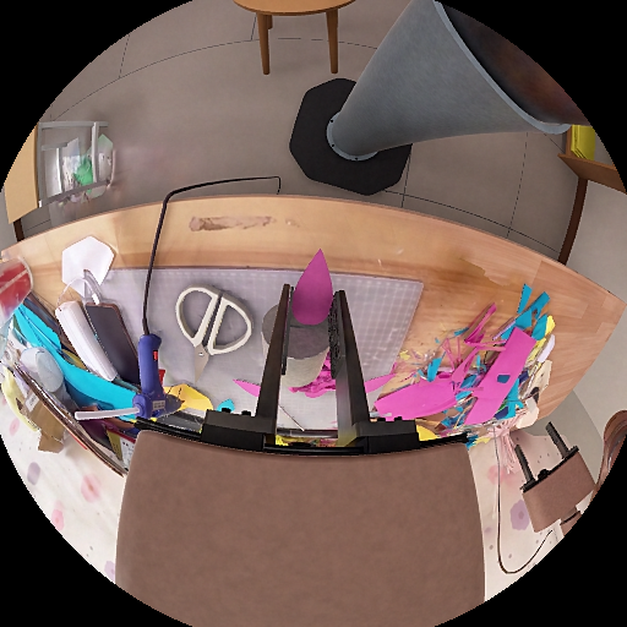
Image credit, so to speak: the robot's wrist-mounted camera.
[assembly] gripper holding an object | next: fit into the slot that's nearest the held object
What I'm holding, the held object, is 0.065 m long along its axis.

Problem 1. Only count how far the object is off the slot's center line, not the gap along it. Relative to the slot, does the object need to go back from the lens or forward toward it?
Forward toward the lens, 2 mm.
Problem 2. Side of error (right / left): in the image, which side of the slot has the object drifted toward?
Right
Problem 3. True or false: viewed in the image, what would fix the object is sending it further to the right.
False
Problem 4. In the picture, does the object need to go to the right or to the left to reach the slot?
It needs to go to the left.
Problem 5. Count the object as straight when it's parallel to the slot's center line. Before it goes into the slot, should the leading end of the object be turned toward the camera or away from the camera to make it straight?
away
